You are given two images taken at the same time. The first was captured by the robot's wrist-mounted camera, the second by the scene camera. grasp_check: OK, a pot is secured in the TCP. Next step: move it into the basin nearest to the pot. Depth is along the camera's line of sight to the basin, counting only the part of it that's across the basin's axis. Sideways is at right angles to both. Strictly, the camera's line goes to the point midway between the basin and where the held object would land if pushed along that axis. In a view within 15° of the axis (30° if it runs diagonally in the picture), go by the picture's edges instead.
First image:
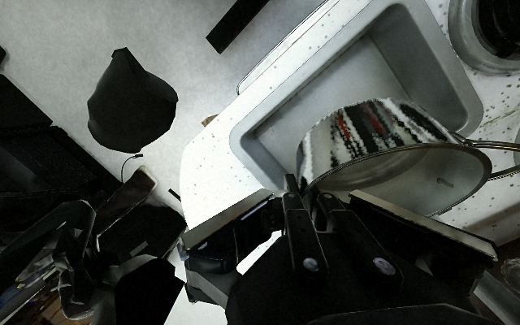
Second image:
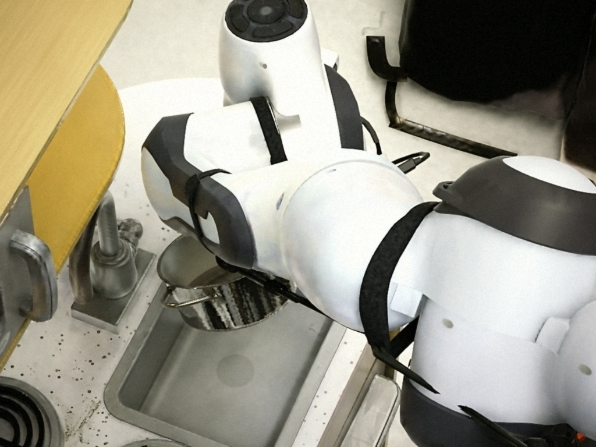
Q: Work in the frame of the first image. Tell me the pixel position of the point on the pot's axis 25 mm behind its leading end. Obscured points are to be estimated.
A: (363, 166)
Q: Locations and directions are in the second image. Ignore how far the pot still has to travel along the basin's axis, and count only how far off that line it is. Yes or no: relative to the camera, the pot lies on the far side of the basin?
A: Yes
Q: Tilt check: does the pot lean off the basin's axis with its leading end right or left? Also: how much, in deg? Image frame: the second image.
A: 18° right
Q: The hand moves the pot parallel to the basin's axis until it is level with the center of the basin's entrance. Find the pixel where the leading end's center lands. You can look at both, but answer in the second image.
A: (241, 329)
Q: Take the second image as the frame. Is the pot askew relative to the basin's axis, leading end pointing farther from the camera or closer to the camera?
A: closer
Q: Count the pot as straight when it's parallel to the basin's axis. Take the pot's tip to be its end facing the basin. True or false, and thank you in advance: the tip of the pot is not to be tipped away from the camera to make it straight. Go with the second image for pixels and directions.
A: False
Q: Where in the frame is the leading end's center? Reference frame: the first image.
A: (354, 146)
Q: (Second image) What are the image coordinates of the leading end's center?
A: (242, 302)
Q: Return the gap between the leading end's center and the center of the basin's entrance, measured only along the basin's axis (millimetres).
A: 50
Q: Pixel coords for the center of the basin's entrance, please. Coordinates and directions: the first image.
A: (346, 132)
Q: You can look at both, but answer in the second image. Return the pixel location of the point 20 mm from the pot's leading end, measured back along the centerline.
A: (235, 284)
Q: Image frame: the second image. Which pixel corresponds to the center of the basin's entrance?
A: (237, 336)
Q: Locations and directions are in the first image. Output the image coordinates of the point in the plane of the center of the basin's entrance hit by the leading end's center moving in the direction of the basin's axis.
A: (339, 136)
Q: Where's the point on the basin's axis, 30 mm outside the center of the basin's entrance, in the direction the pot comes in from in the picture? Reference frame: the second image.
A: (237, 320)
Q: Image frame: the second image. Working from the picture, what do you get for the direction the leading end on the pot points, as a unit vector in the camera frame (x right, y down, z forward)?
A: [0.29, 0.84, 0.46]
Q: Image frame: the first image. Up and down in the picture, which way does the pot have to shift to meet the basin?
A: Up
